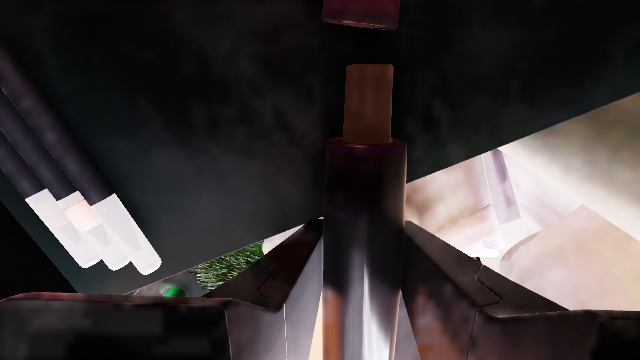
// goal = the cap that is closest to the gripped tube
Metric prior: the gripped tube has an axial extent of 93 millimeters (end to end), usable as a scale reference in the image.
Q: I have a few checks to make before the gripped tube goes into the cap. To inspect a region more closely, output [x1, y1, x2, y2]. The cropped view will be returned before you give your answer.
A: [250, 0, 480, 230]
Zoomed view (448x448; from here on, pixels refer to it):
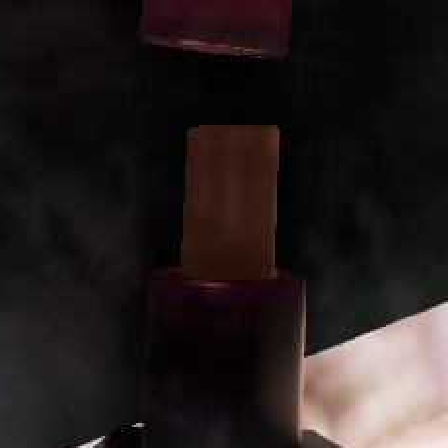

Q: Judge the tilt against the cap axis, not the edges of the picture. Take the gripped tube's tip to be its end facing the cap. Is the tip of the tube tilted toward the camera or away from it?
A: away

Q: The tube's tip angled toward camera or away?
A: away

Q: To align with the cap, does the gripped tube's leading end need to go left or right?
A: left

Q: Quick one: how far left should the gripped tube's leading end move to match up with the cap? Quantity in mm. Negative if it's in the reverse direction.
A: 4

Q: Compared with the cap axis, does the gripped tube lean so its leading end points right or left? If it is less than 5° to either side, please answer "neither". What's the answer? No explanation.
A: left

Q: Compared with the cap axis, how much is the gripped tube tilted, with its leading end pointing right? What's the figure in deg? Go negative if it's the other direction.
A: -7

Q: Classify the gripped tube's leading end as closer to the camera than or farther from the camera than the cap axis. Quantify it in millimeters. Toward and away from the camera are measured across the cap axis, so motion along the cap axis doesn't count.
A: Unclear from this view: somewhere between 12 mm closer and 4 mm farther. A closer look or another angle would help.
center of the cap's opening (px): (211, 49)
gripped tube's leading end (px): (232, 126)
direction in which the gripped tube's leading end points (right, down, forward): [0.00, -0.96, -0.27]
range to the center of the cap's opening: 9.5 cm
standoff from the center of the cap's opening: 9 mm
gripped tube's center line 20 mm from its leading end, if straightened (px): (209, 276)
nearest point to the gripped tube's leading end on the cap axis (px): (201, 121)
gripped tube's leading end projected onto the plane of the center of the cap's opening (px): (244, 51)
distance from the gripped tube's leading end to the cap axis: 5 mm
